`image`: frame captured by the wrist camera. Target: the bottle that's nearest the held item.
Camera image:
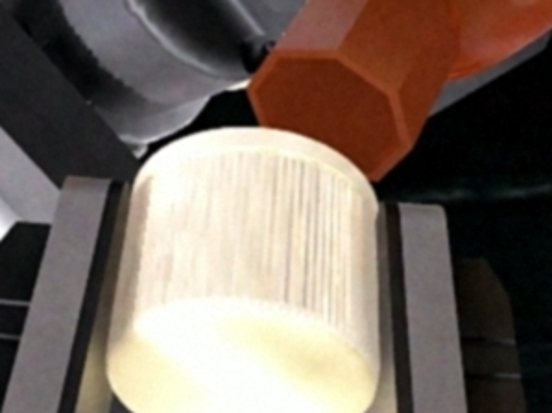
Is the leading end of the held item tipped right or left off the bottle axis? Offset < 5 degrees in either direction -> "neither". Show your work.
Leading end at (256, 207)
20 mm back along its center line: (245, 345)
If it were straight, that would be at (182, 330)
The difference has a component of 62.1 px right
At about 8.98 px/mm, that's 62.1 / 8.98 = 6.9 mm
Its tail end leans asin(6.9 / 20) = 20° that way, so its leading end points left
=> Left

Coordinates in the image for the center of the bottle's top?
(327, 118)

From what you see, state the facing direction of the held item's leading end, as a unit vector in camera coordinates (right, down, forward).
[0.06, -0.72, 0.69]

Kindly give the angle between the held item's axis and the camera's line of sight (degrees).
50 degrees

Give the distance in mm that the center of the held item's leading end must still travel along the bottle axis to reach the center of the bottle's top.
18.9 mm

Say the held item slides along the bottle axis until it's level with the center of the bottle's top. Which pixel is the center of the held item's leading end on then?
(313, 112)
